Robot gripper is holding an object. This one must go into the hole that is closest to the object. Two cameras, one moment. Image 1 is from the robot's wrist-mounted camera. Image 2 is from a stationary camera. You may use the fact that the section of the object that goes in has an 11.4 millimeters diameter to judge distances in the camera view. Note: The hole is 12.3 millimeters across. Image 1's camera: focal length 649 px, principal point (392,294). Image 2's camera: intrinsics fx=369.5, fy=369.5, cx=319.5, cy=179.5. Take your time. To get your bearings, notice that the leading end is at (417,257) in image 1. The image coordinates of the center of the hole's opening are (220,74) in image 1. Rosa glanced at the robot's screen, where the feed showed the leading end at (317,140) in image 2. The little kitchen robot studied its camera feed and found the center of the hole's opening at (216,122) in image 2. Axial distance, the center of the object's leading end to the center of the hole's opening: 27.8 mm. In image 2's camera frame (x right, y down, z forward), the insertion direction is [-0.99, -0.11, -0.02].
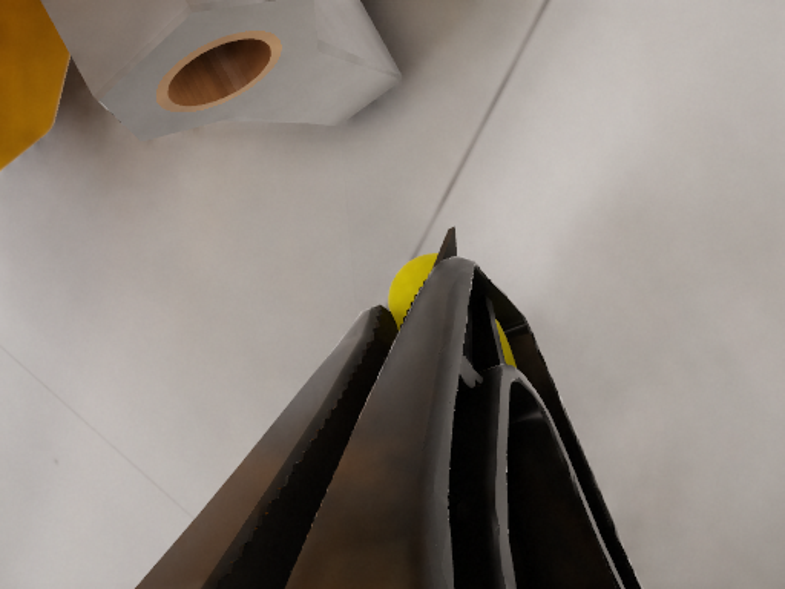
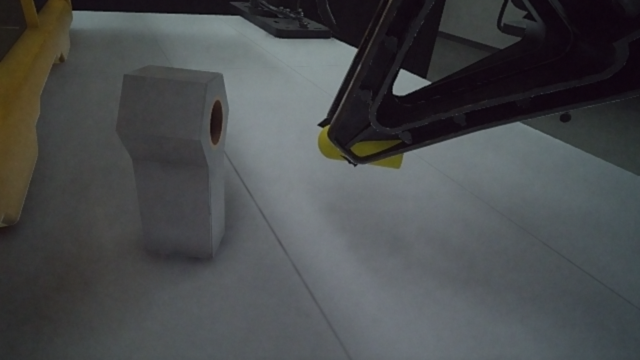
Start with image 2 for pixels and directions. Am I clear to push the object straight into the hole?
No. Swing the object's rear end 6° away from the camera, pivoting on its leading end. Move the object 1.9 mm up in the image and 9.1 mm towards the camera. Then guide it straight in.
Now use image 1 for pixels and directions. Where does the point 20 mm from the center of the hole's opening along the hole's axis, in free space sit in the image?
(309,234)
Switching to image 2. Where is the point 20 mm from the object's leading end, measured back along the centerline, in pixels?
(385,146)
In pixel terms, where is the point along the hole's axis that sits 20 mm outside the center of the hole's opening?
(290,130)
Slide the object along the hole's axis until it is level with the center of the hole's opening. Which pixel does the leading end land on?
(224,130)
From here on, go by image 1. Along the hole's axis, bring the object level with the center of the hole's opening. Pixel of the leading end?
(296,37)
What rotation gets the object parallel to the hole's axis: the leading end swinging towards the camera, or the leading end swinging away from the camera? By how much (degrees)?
Towards, 1°
